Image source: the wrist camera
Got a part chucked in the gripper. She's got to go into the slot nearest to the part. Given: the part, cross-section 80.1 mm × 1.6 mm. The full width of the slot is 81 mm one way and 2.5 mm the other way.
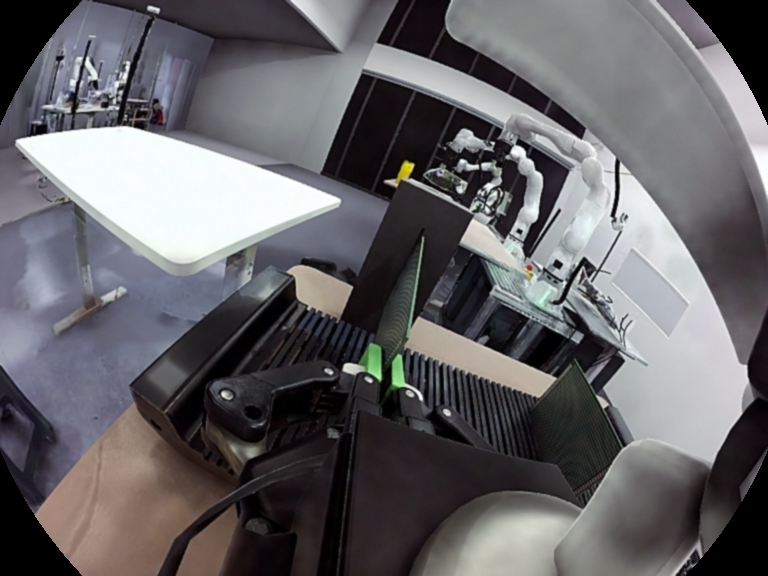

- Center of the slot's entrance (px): (404, 266)
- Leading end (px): (403, 273)
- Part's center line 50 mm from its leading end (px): (395, 307)
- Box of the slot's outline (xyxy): [386, 227, 425, 302]

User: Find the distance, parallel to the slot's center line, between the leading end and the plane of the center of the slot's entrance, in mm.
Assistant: Can't tell exactly from this far: probably 0 to 28 mm. A closer look would help.
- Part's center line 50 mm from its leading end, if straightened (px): (397, 297)
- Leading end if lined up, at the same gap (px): (403, 271)
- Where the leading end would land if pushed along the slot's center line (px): (404, 268)

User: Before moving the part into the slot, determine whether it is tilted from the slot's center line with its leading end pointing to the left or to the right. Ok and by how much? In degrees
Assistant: Right, 1°

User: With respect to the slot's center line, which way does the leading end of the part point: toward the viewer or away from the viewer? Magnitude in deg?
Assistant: Toward, 10°

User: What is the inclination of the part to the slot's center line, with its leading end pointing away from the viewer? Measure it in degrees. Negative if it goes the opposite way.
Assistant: -10

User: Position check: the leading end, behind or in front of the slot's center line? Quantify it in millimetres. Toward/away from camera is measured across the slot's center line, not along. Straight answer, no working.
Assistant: Behind, 1.9 mm

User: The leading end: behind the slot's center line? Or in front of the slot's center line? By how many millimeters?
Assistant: Behind, 1.9 mm
